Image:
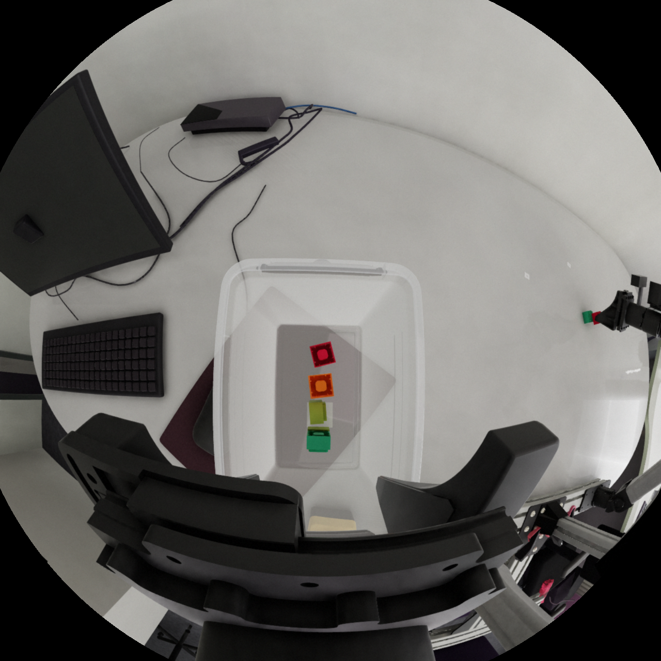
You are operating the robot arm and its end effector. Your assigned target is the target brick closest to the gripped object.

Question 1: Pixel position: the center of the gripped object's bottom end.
[594, 318]

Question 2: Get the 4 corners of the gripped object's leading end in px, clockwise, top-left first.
[591, 313], [595, 312], [598, 323], [593, 325]

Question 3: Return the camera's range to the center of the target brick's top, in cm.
82.9 cm

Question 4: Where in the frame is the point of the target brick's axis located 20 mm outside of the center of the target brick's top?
[597, 314]

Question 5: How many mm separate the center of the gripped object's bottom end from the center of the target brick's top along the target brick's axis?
Can't tell exactly at this size: probably 0 to 33 mm. A closer look would help.

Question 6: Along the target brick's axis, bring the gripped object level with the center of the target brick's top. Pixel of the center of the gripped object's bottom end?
[594, 318]
